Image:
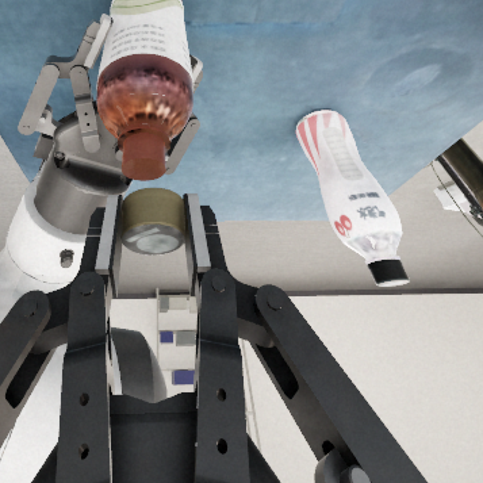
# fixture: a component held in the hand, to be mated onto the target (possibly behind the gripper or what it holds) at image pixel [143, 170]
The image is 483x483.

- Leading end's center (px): (153, 205)

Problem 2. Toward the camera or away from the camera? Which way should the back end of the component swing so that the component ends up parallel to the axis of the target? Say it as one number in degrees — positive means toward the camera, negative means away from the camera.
-8

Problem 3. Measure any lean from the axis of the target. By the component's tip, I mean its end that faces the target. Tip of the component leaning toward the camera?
No
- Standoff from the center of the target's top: 22.7 mm
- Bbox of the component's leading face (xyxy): [122, 187, 184, 221]
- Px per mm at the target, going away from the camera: 0.9
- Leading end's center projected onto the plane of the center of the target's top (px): (153, 164)
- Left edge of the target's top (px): (121, 170)

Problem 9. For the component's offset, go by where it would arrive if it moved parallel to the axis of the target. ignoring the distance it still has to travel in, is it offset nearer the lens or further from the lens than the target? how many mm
nearer the lens, 5.7 mm

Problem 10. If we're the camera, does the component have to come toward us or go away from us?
away from us
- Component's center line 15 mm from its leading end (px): (153, 235)
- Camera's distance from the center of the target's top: 17.2 cm

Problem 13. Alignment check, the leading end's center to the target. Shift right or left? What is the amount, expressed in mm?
Left, 5.4 mm

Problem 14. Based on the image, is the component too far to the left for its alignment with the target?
No
